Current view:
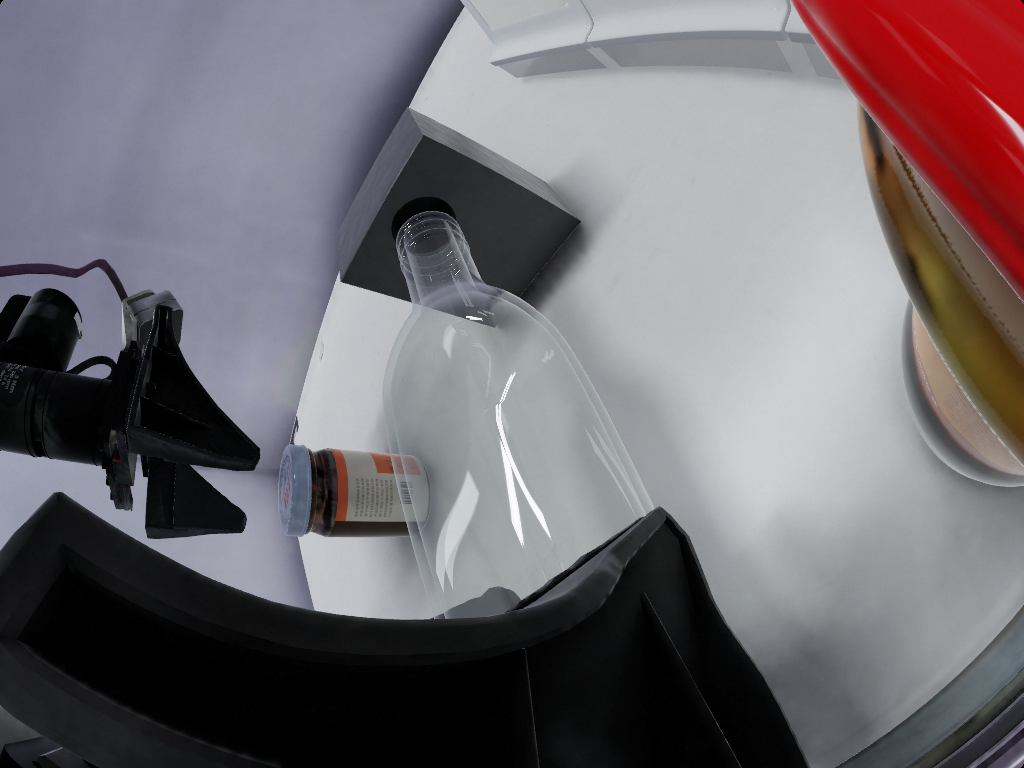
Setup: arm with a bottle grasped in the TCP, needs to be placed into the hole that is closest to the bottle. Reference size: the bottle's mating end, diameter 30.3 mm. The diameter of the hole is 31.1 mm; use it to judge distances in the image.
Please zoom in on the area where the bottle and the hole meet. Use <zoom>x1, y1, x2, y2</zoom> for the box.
<zoom>300, 170, 590, 460</zoom>
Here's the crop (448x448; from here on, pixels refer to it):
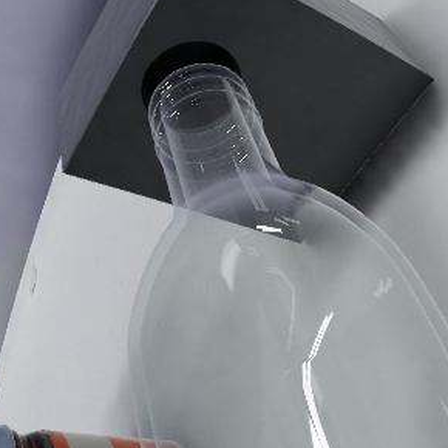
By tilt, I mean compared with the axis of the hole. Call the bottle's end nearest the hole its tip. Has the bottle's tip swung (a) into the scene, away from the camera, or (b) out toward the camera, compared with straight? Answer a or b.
b
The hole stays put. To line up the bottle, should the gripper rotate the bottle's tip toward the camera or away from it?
Rotate the tip 5° away from the camera.
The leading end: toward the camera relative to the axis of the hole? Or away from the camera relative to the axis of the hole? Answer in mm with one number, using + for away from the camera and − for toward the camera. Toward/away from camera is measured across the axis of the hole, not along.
-0.2
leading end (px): (197, 103)
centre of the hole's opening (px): (191, 86)
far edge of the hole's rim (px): (205, 125)
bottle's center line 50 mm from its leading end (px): (239, 221)
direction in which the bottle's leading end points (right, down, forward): [-0.33, -0.80, 0.51]
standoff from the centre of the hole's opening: 10.3 mm
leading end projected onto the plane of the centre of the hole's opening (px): (191, 86)
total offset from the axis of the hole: 0.2 mm
